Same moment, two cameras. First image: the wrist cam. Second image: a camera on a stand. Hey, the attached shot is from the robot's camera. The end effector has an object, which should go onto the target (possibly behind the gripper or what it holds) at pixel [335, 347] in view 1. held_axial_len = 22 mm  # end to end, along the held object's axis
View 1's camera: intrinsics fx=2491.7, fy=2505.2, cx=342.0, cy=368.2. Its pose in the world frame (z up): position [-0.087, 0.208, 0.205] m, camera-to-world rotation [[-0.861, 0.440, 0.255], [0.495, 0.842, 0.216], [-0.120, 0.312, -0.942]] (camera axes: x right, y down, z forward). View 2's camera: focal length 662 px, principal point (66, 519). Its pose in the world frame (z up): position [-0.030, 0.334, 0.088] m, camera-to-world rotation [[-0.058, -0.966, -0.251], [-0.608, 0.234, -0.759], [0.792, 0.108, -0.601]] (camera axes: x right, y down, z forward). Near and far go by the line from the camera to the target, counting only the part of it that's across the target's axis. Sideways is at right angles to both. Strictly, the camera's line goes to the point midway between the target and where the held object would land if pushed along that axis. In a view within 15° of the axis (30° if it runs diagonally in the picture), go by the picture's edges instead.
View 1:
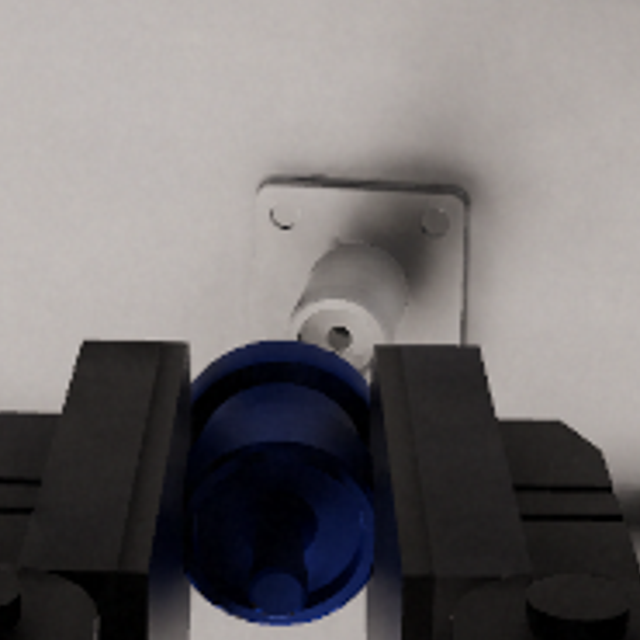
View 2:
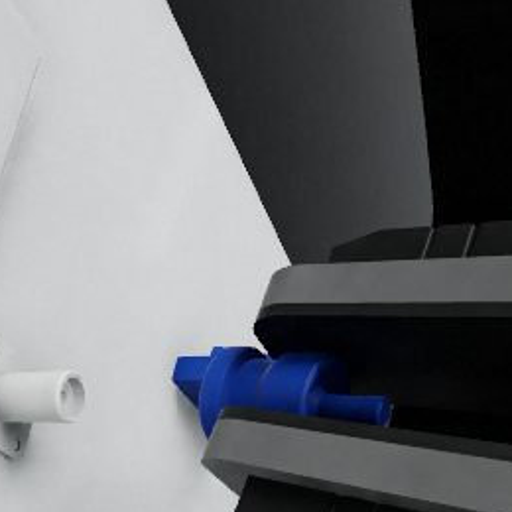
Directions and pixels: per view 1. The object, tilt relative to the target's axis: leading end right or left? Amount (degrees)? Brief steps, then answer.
Leading end at (280, 433)
20 mm back along its center line: (278, 581)
If it were straight, that would be at (232, 545)
The difference has a component of 55.7 px right
At about 16.66 px/mm, that's 55.7 / 16.66 = 3.3 mm
Its tail end leans asin(3.3 / 20) = 9° that way, so its leading end points left
=> Left, 9°
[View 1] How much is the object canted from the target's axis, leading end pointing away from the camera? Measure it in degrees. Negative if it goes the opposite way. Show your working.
Leading end at (280, 433)
20 mm back along its center line: (278, 581)
If it were straight, that would be at (232, 545)
The difference has a component of 17.2 px away from the camera
At about 15.28 px/mm, that's 17.2 / 15.28 = 1.1 mm
Its tail end leans asin(1.1 / 20) = 3° that way, so its leading end points toward the camera
=> -3
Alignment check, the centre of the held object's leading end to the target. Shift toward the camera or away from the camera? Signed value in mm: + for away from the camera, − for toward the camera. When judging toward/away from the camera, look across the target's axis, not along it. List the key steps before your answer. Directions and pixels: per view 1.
View 1: leading end at (280, 433), target at (335, 347)
View 2: leading end at (227, 398), target at (73, 397)
Let g be the gap along the axis, d the offset away from view 1's camera, and s the offset to the right in view 1
s ≈ -1.3 mm
In view 1 it looks 6.8 mm out along the axis: 0.33 g + 0.94 d + 0.01 s = 6.8
In view 2 it looks 21.5 mm out along the axis: 0.8 g - 0.42 d - 0.44 s = 21.5
Solving: g = 25.3 mm, d = -1.6 mm
=> 1.6
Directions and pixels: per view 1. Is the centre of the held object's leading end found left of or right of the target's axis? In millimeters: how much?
Left, 1.3 mm
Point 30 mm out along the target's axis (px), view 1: (280, 486)
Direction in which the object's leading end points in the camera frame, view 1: [-0.02, -0.42, 0.91]
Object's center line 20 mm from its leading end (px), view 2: (371, 411)
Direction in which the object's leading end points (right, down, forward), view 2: [-0.68, -0.20, 0.70]
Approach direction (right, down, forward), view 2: [-0.79, -0.11, 0.60]
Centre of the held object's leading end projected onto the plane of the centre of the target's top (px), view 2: (81, 398)
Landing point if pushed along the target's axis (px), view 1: (327, 321)
